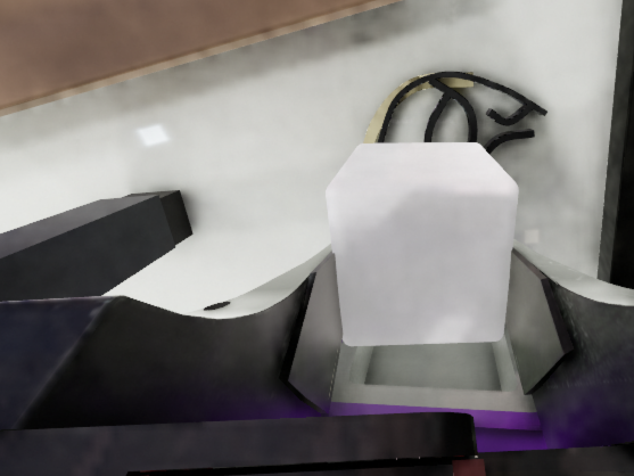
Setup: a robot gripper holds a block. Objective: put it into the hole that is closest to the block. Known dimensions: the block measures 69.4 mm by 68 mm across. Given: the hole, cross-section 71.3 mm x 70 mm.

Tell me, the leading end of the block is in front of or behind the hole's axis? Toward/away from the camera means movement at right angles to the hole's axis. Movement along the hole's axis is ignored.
behind

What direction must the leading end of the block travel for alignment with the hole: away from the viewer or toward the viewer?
toward

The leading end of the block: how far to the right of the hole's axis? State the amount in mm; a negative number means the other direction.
-6.2

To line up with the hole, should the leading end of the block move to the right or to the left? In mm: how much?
right, 6.2 mm

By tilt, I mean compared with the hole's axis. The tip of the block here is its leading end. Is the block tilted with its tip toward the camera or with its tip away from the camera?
It's tilted 3° with its tip away from the camera.

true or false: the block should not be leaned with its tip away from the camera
true

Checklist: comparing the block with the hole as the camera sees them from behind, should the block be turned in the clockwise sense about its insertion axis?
Yes

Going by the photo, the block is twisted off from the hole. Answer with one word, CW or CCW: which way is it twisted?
CCW

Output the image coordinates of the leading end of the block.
(421, 292)

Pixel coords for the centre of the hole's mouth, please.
(433, 324)

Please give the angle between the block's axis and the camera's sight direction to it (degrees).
50 degrees

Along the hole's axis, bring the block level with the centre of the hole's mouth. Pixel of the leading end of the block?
(421, 316)
